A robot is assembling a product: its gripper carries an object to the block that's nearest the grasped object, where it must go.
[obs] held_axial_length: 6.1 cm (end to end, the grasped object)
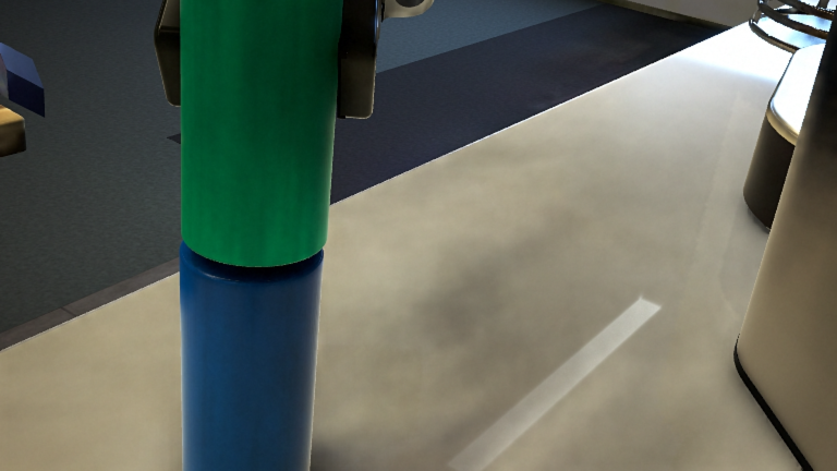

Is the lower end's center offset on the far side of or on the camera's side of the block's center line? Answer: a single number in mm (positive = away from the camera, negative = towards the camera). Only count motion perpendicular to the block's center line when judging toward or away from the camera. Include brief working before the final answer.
Lower end at (255, 235), block at (252, 246)
Gap along the axis ≈ 2.8 mm
Pushed straight on, it lands at (254, 247)
Its miss has a component of 1.0 px towards the camera
Scale that way ≈ 2.33 px/mm
Offset = 1.0 / 2.33 = 0.4 mm
Final answer: -0.4

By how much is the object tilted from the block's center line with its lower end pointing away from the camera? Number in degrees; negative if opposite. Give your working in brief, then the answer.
If it were straight, the object would be seen about 62° from end-on
It's seen about 65° from end-on
Its top leans 65 - 62 = 3° away from the camera, so its lower end points towards the camera
Final answer: -3

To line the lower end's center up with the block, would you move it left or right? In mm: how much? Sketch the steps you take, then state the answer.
Lower end at (255, 235), block at (252, 246)
Gap along the axis ≈ 2.8 mm
Pushed straight on, it lands at (254, 247)
Its miss has a component of 2.4 px right
Scale that way ≈ 4.88 px/mm
Offset = 2.4 / 4.88 = 0.5 mm
Final answer: 0.5 mm left
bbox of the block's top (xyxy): [178, 214, 323, 283]
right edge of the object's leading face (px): (327, 237)
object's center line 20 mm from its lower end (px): (258, 144)
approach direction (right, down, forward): [-0.10, 0.88, 0.46]
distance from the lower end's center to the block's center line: 0.7 mm
